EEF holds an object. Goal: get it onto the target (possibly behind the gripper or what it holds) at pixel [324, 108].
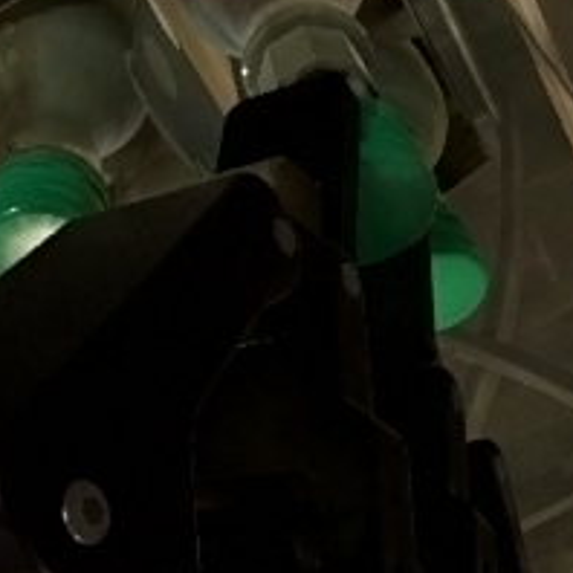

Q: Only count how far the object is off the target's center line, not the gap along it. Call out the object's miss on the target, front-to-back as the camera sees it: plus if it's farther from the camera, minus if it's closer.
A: +4.8 mm
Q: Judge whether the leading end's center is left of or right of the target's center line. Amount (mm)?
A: 0.1 mm right
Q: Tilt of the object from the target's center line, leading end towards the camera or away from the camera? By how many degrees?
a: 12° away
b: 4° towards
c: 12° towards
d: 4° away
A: b
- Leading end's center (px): (343, 153)
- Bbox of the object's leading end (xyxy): [271, 95, 413, 206]
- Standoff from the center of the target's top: 8.4 mm
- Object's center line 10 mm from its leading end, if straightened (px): (356, 186)
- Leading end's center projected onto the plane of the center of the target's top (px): (332, 127)
